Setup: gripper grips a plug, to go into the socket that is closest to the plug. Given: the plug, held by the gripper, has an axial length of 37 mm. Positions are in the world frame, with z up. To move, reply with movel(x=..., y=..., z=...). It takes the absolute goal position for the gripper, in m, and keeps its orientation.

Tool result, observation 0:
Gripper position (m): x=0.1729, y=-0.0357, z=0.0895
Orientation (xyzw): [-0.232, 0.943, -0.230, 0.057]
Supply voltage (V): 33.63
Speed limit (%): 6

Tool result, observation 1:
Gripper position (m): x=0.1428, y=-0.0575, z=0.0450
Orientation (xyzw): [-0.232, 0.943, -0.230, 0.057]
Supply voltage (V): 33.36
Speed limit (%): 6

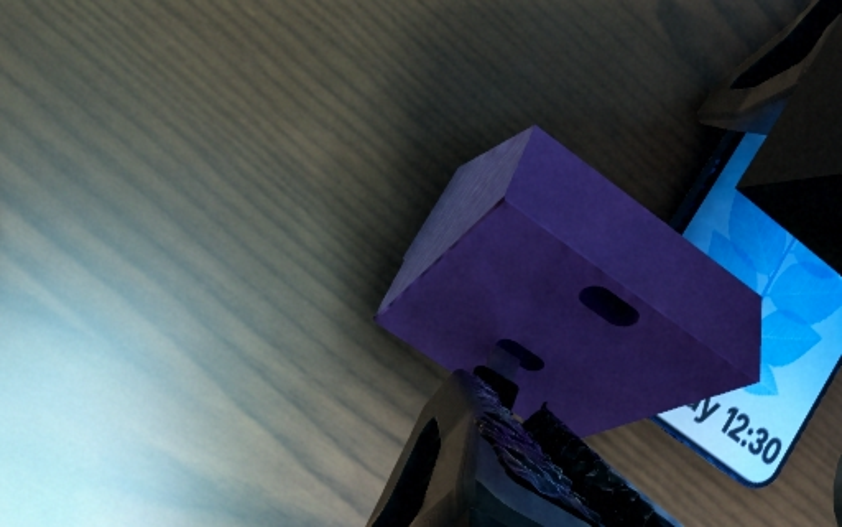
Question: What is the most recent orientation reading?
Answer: [-0.232, 0.943, -0.230, 0.057]
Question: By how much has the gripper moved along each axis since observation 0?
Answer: x=-0.0301, y=-0.0218, z=-0.0445
